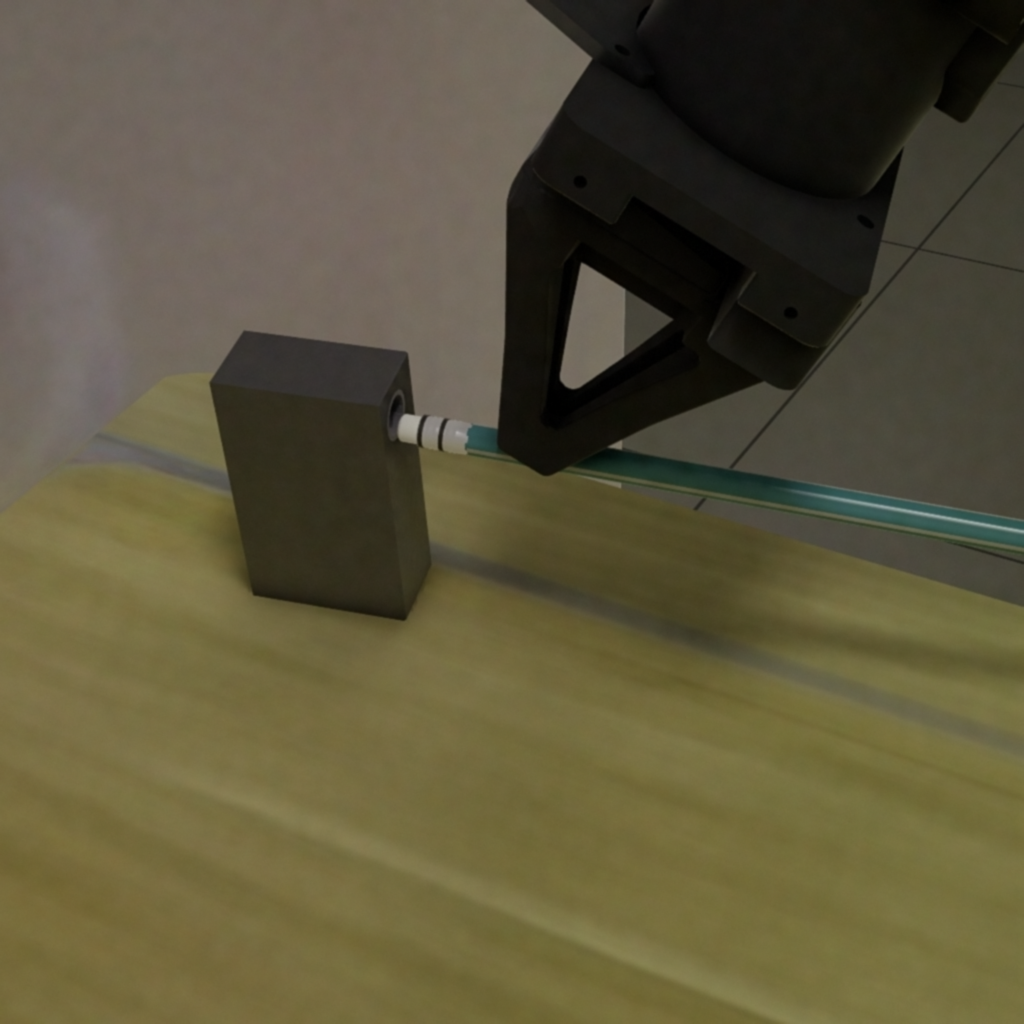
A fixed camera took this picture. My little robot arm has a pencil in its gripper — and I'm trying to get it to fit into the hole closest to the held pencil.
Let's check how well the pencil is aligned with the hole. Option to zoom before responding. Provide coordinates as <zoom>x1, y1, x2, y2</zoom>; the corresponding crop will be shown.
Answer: <zoom>320, 350, 510, 540</zoom>
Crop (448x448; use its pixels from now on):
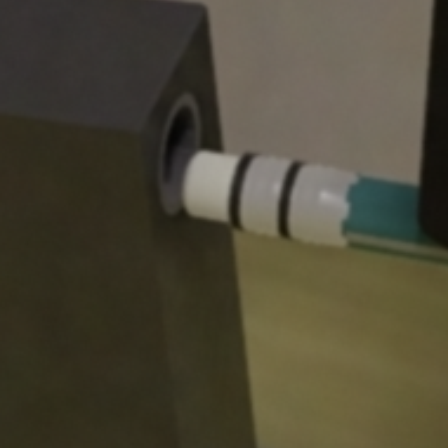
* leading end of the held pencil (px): (191, 182)
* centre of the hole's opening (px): (179, 154)
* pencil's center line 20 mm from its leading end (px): (380, 215)
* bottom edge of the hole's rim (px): (172, 203)
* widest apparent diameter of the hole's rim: 99 px
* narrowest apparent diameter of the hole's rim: 31 px
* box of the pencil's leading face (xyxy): [180, 150, 201, 213]
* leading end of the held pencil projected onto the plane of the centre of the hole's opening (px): (163, 178)
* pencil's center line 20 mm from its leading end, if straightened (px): (380, 208)
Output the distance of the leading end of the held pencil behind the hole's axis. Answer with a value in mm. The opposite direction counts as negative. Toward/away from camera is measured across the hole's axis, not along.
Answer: -4.3
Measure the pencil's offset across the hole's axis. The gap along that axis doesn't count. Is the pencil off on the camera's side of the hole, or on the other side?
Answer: the camera's side
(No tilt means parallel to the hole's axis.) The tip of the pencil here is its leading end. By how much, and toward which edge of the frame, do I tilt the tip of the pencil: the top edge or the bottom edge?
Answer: 1.9° toward the bottom edge
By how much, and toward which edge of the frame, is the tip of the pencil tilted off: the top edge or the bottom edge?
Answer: 1.9° toward the top edge
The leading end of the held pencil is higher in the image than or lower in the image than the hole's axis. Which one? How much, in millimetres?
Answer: lower, 2.6 mm
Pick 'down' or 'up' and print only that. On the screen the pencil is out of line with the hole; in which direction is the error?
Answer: down
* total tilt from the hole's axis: 2.6 deg
